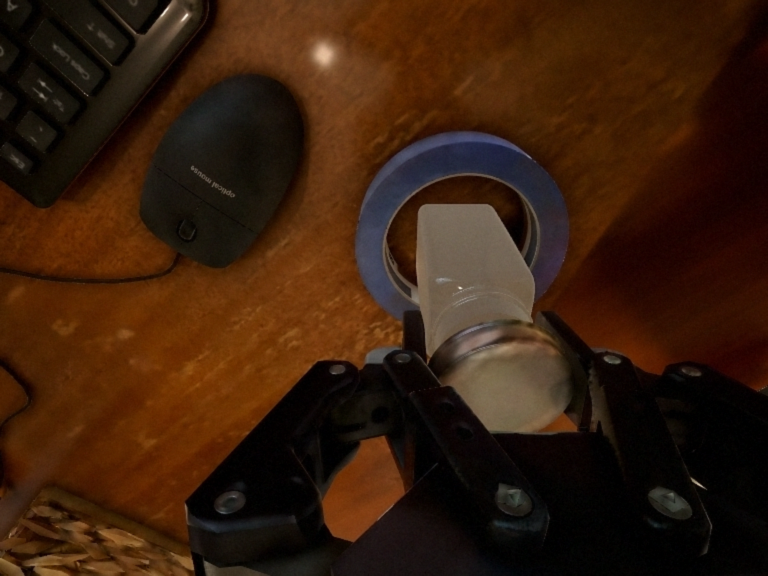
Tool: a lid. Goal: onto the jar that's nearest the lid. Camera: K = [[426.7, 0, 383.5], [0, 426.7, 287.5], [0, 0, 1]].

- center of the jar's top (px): [487, 354]
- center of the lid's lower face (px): [494, 372]
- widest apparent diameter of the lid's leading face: 142 px
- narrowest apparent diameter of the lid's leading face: 98 px
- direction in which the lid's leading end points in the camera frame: [-0.01, -0.56, 0.83]
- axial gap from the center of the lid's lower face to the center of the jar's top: 0.0156 m
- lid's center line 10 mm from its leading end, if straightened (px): [500, 394]
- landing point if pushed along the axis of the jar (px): [485, 343]

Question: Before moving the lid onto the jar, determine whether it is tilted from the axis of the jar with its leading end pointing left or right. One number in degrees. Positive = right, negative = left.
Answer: -1

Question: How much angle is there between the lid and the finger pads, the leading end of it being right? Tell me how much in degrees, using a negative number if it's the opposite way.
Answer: -2

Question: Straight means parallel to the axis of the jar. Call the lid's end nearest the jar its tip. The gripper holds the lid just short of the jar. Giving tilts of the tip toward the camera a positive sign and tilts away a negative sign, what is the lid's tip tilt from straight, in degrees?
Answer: +4°

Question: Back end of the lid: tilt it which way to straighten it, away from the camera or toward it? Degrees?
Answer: Toward the camera, 4°

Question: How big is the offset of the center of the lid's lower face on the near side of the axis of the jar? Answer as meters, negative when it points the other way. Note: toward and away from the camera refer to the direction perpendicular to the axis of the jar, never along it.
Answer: +0.0054

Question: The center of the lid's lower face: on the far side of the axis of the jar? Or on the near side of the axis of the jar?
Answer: near side
